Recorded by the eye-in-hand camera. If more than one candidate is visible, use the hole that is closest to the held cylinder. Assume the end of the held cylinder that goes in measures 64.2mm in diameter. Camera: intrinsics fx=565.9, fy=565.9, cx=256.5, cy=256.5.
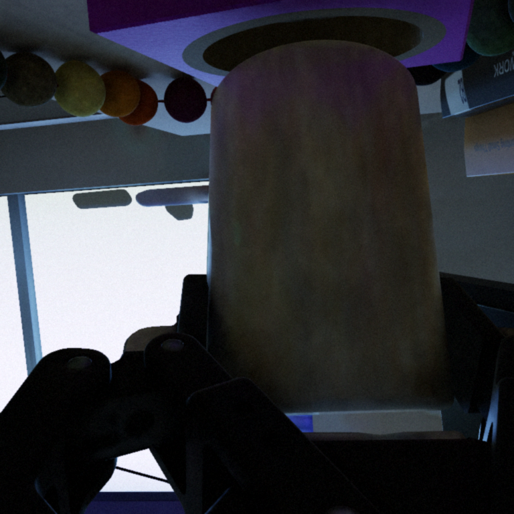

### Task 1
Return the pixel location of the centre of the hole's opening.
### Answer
[311, 51]
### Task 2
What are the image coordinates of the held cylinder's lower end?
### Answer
[312, 103]
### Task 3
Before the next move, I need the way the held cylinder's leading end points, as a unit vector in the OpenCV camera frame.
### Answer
[-0.02, -0.95, 0.30]
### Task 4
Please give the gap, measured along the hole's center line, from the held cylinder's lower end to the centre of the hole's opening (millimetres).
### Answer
16
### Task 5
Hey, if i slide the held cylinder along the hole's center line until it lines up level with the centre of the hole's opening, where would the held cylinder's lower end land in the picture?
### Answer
[309, 50]
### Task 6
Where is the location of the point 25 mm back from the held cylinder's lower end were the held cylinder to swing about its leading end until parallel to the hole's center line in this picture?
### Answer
[316, 183]
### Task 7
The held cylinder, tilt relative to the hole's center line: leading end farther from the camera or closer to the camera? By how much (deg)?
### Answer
24 degrees farther
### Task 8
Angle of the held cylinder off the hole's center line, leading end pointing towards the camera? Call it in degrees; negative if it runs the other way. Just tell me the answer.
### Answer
-24
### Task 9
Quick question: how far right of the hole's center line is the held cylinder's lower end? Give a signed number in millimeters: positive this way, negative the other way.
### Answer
-1
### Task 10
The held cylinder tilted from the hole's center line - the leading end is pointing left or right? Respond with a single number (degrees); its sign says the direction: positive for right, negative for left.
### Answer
0
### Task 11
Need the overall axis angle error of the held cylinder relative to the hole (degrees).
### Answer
24
